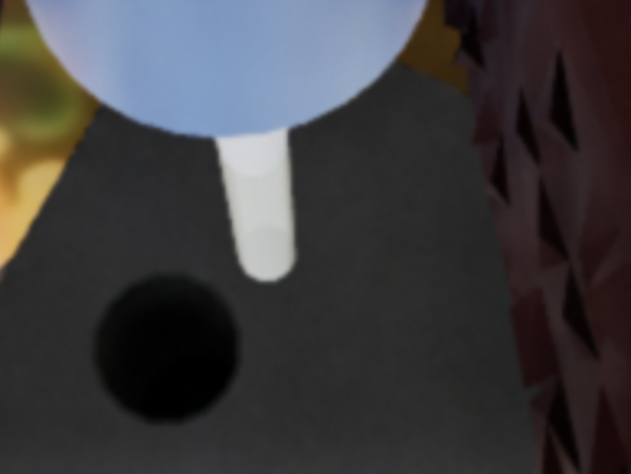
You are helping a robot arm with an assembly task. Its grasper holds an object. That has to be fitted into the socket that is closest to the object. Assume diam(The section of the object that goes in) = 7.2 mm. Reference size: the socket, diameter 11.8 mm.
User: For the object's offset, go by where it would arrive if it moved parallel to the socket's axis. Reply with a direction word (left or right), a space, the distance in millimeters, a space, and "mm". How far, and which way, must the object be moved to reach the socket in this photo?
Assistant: left 8.5 mm
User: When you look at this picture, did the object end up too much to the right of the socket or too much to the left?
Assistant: right
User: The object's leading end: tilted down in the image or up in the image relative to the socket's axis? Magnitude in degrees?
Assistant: down, 2 deg
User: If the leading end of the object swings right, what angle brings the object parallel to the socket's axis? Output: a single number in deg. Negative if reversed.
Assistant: 0
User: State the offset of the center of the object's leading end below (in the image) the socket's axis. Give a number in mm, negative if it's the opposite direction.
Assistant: -7.0
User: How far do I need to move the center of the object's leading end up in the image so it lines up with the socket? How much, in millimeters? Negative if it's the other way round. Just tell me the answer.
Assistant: -7.0
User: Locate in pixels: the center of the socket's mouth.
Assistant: x=167, y=347
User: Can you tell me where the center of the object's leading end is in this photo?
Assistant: x=267, y=253
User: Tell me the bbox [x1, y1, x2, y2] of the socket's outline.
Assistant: [97, 278, 236, 419]
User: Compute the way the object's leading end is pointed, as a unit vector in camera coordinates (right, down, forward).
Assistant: [0.05, 0.43, 0.90]
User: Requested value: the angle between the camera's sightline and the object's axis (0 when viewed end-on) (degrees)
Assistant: 15 deg
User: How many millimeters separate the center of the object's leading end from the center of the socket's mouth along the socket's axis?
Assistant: Hard to tell when looking along the axis: roughly 0 to 6 mm. A side view would help.
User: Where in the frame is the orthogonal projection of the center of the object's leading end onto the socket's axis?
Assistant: x=163, y=339
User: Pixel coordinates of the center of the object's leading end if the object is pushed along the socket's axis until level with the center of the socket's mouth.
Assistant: x=268, y=263
